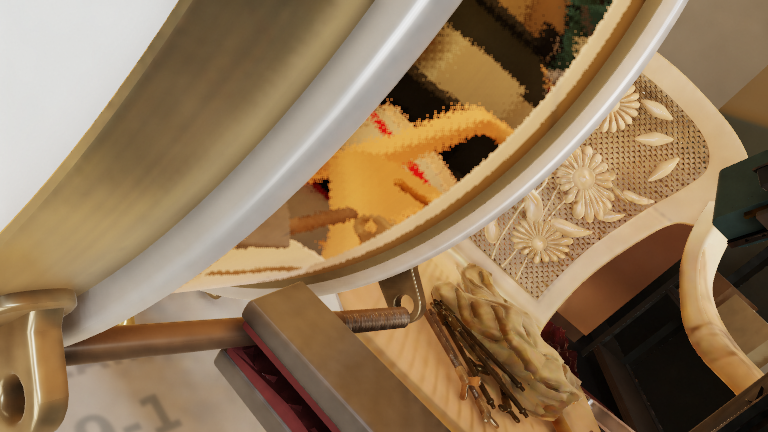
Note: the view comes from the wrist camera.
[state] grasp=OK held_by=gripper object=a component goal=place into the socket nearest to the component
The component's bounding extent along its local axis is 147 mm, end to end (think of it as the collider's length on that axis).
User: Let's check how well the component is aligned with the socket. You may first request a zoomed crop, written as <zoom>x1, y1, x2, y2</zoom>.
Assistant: <zoom>330, 240, 470, 380</zoom>
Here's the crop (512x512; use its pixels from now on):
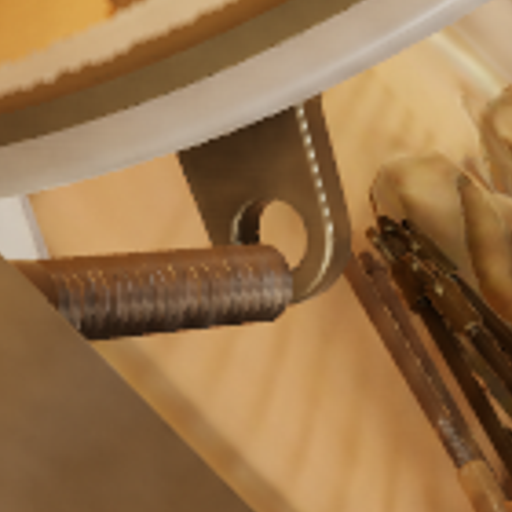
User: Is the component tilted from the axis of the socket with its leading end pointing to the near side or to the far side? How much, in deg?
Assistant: 13 deg to the near side
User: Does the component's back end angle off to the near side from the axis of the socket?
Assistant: No
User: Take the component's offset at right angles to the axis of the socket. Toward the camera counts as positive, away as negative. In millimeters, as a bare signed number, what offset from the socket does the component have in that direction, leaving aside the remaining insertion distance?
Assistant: 5.4
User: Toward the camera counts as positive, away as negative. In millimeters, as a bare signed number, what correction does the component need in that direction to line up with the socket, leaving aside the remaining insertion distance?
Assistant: -5.4
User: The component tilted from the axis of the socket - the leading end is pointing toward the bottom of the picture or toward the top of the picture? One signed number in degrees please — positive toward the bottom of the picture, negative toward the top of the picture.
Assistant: +6
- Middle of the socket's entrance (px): [270, 238]
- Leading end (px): [269, 281]
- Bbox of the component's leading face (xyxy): [241, 242, 299, 321]
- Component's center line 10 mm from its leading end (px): [183, 289]
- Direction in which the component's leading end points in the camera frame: [0.70, 0.08, 0.71]
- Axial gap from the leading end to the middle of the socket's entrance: 12.0 mm
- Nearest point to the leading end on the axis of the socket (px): [204, 253]
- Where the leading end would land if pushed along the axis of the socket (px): [333, 264]
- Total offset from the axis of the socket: 6.5 mm
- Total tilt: 15 deg
